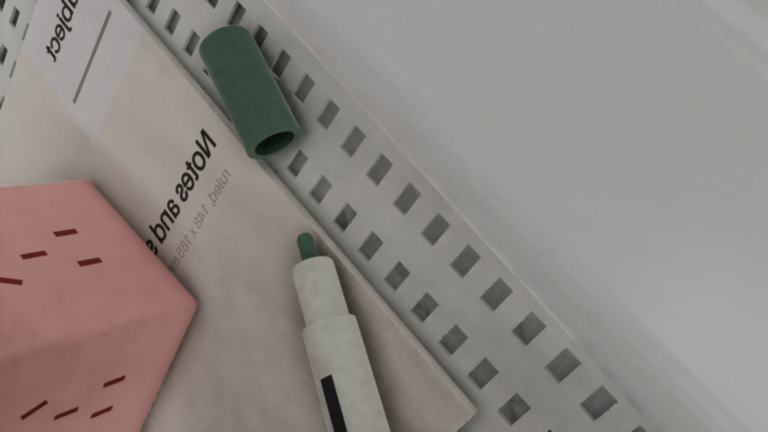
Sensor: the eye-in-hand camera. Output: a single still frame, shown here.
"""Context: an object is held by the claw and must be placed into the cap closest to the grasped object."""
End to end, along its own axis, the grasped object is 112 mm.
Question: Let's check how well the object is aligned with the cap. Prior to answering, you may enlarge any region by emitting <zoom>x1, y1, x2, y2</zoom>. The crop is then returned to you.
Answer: <zoom>210, 50, 540, 380</zoom>
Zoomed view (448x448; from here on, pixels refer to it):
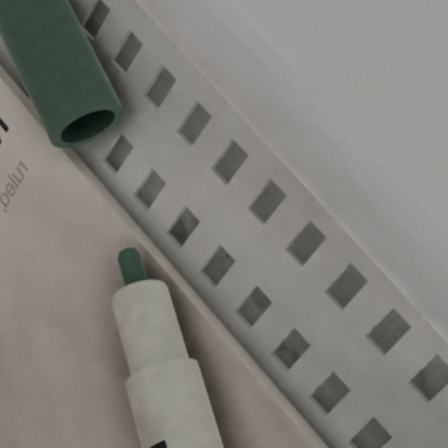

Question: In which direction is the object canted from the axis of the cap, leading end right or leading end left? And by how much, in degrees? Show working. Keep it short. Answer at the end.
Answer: Leading end at (126, 249)
30 mm back along its center line: (173, 413)
If it were straight, that would be at (204, 407)
The difference has a component of 29.5 px left
At about 6.22 px/mm, that's 29.5 / 6.22 = 4.7 mm
Its tail end leans asin(4.7 / 30) = 9° that way, so its leading end points right
Answer: right, 9°

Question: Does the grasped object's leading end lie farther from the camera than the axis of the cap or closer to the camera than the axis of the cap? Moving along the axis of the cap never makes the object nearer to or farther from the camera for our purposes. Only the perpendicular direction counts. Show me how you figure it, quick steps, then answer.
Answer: Leading end at (126, 249), cap at (88, 126)
Gap along the axis ≈ 21.5 mm
Pushed straight in, it lands at (75, 144)
Its miss has a component of 11.3 px farther from the camera
Scale that way ≈ 2.19 px/mm
Offset = 11.3 / 2.19 = 5.2 mm
Answer: farther

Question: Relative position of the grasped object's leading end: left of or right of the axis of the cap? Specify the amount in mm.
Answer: left, 3.4 mm

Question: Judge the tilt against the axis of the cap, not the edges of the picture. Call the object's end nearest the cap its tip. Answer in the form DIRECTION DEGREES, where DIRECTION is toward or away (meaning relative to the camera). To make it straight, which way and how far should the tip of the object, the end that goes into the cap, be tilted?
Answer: toward 11

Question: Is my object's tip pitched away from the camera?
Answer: Yes.

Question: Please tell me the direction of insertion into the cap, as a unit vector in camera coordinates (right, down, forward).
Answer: [-0.45, -0.86, 0.22]
